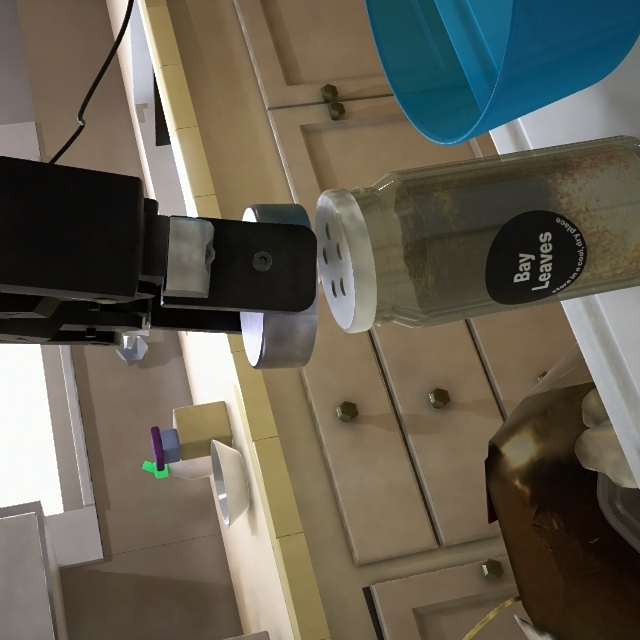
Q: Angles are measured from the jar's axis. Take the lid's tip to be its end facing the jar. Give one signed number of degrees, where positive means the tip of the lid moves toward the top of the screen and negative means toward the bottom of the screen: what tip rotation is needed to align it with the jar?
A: 8

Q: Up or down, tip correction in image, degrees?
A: Up 8°

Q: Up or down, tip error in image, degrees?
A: Down 8°

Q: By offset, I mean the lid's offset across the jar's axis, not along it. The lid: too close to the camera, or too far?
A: Too far

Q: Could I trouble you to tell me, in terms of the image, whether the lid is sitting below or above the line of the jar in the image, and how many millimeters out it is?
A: Below, 4.5 mm

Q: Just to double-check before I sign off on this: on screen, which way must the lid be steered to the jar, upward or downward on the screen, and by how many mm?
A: Upward, 4.5 mm

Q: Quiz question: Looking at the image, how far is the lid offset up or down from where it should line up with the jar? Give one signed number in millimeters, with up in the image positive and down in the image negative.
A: -4.5 mm
